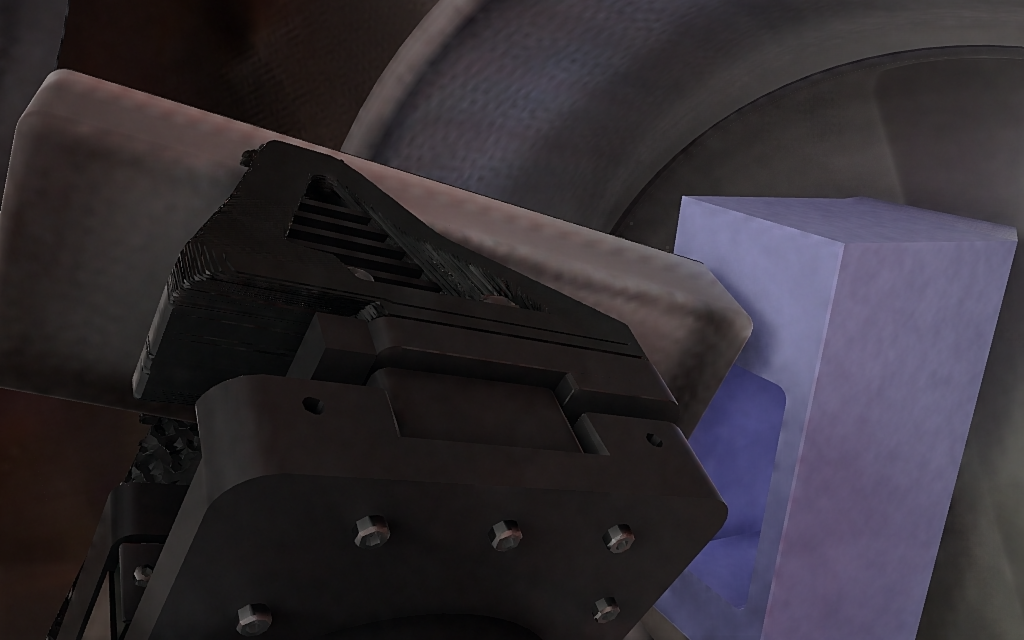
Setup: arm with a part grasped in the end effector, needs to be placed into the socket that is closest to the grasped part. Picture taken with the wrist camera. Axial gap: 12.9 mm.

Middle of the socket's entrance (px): (720, 477)
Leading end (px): (682, 387)
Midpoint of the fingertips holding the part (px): (251, 271)
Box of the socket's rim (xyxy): [664, 346, 788, 615]
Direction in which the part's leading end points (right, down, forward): [0.90, 0.23, 0.38]
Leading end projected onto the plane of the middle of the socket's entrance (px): (722, 383)
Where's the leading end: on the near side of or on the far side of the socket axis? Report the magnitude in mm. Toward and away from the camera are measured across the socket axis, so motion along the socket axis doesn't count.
7 mm to the near side
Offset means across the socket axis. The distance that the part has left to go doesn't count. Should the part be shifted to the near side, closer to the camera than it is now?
No
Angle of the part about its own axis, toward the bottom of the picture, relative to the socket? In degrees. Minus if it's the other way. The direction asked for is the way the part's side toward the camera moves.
+15
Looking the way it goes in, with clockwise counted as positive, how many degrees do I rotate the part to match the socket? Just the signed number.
-15
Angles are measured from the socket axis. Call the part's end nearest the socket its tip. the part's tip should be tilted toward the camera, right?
no
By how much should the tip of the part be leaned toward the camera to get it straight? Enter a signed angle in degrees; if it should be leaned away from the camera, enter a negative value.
-3°
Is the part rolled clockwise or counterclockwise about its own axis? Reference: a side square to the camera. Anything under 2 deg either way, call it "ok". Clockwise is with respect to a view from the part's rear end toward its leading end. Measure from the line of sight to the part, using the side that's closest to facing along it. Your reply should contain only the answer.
Clockwise
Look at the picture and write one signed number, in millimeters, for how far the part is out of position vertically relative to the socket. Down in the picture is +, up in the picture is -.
-23 mm
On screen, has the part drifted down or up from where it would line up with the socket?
Up
